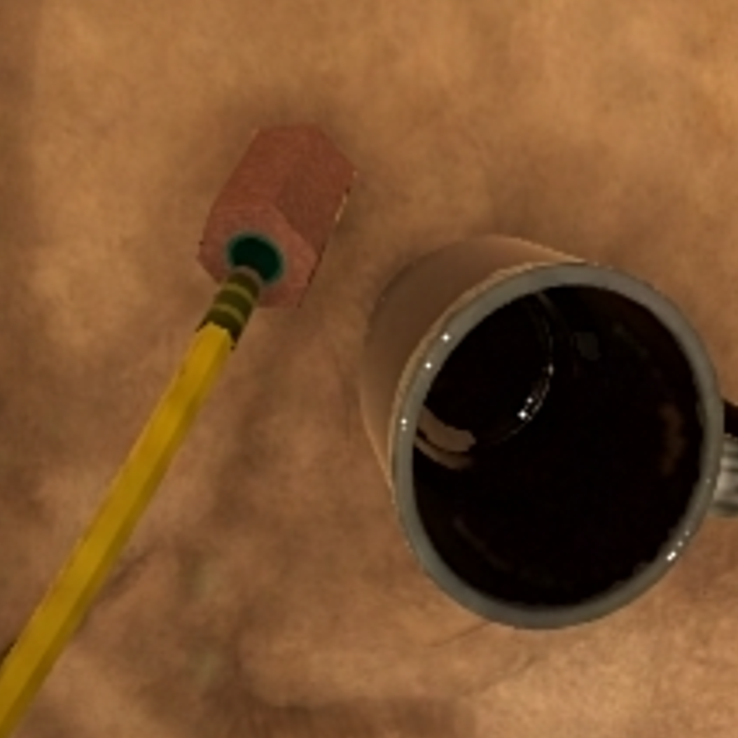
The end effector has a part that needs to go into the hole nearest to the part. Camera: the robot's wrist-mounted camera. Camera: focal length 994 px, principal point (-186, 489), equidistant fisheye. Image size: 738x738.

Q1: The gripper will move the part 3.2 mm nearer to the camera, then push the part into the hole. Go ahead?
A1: No. That move goes the wrong way. Tilt the part's rear end 8° nearer to the camera, pivoting on its leading end. Shift the part 3.2 mm further from the camera. Then slide it straight in.
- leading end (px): (248, 275)
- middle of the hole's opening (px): (255, 259)
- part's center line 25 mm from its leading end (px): (201, 365)
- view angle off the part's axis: 47°
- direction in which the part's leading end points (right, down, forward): [0.57, -0.76, 0.32]
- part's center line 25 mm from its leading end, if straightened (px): (206, 352)
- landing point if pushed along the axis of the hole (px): (262, 249)
